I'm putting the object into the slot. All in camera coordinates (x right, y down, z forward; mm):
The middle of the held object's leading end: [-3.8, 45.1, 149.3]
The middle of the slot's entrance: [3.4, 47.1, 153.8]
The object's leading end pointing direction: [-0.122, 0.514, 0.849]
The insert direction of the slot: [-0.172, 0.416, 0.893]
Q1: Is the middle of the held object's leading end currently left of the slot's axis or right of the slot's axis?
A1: Left
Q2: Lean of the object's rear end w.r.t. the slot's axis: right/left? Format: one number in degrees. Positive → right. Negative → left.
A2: -2.8
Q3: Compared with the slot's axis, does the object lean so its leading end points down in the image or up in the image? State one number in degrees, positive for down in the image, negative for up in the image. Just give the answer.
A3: 6.1
